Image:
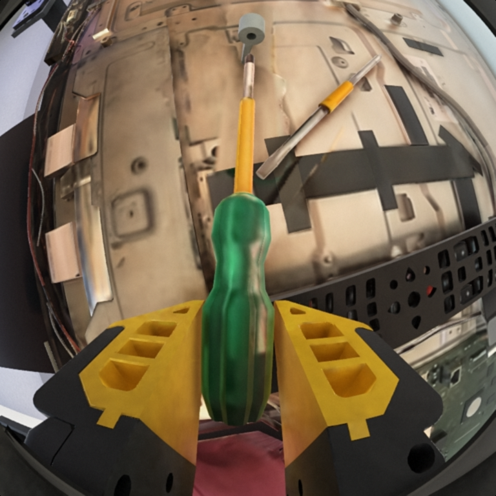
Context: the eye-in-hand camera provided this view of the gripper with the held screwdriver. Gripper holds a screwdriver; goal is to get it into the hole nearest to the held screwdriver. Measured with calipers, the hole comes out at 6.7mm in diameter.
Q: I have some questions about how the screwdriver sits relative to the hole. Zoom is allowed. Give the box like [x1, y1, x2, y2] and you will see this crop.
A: [200, 0, 300, 100]
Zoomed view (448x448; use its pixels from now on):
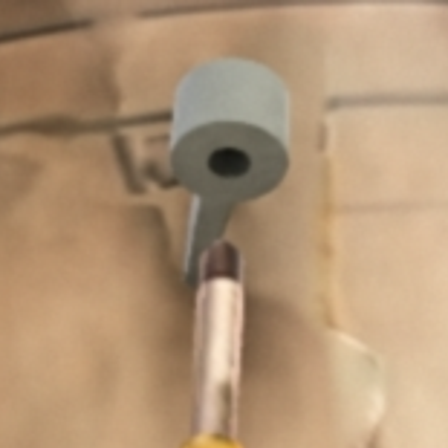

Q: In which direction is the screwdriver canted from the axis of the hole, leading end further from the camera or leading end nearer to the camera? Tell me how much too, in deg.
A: 10 degrees further

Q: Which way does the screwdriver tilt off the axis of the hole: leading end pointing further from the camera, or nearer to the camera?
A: Further

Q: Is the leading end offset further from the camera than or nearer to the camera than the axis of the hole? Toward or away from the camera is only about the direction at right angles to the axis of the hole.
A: Nearer

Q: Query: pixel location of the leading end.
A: [223, 244]

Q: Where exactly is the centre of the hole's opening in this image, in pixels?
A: [229, 163]

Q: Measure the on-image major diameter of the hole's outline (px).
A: 44

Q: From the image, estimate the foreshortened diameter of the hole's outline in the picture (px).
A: 31

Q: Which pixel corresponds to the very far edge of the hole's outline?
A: [228, 178]

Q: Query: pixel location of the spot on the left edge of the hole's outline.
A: [207, 162]

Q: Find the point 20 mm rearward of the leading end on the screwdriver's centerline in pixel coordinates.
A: [218, 319]

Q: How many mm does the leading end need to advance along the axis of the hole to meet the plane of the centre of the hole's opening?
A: 23.9 mm

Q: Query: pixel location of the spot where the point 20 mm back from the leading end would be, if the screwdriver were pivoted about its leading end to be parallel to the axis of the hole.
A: [218, 338]

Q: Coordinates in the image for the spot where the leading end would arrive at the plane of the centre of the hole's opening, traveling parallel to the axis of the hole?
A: [227, 151]
